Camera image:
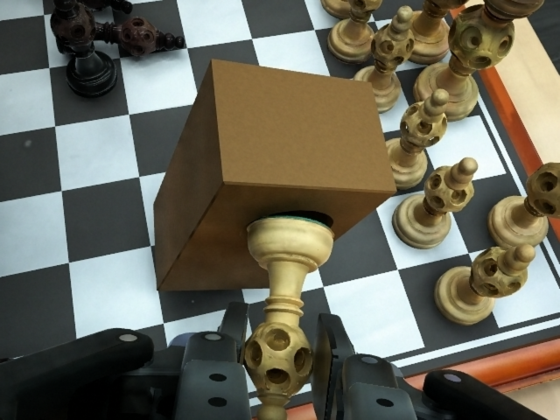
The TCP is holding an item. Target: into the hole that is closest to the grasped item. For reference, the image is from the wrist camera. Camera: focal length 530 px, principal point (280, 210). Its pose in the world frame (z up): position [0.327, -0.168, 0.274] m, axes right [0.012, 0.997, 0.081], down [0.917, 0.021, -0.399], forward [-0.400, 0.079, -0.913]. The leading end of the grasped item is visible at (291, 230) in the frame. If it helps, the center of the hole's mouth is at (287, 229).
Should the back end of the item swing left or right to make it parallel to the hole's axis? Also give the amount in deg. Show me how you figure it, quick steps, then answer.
Leading end at (291, 230)
50 mm back along its center line: (277, 386)
If it were straight, that would be at (313, 385)
The difference has a component of 36.1 px left
At about 3.34 px/mm, that's 36.1 / 3.34 = 10.8 mm
Its back end leans asin(10.8 / 50) = 12° that way, so its leading end points right
Final answer: 12° right
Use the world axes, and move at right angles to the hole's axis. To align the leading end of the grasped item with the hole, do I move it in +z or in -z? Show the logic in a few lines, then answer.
Move right ≈ -1.3 mm, along [-0.12, 0.98, 0.15]
Move away from the camera ≈ 8.7 mm, along [-0.02, 0.15, -0.99]
z: -1.3 × 0.15 + 8.7 × -0.99 = -8.8 mm
Final answer: -z
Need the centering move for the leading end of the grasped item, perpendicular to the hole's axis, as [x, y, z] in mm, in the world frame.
[0.0, 0.0, -8.8]
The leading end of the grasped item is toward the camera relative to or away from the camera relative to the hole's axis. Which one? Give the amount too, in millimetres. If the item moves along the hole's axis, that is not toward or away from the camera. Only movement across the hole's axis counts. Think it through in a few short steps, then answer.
Leading end at (291, 230), hole at (287, 229)
Gap along the axis ≈ 3.8 mm
Pushed straight in, it lands at (289, 220)
Its miss has a component of 9.1 px toward the camera
Scale that way ≈ 1.04 px/mm
Offset = 9.1 / 1.04 = 8.8 mm
Final answer: 8.8 mm toward
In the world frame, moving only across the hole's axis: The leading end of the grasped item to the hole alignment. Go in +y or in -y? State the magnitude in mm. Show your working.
Move right ≈ -1.3 mm, along [-0.12, 0.98, 0.15]
Move away from the camera ≈ 8.7 mm, along [-0.02, 0.15, -0.99]
y: -1.3 × 0.98 + 8.7 × 0.15 = 0.0 mm
Final answer: 0.0 mm
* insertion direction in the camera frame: [-0.13, -0.91, 0.39]
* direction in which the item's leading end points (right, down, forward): [0.09, -0.92, 0.38]
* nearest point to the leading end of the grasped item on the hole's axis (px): (288, 239)
